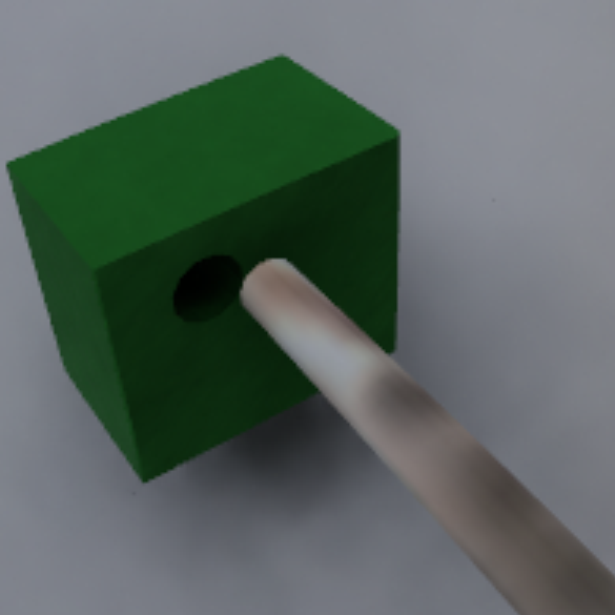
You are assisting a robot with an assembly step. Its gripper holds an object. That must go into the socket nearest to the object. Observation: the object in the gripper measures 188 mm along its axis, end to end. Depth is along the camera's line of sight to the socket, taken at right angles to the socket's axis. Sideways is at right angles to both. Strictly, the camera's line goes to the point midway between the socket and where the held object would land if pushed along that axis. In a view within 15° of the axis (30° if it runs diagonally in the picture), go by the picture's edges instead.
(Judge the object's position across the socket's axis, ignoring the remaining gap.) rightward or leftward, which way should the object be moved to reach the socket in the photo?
leftward
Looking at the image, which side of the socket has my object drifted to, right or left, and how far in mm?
Right, 6.1 mm
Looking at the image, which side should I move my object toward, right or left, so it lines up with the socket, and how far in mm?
Left, 6.1 mm
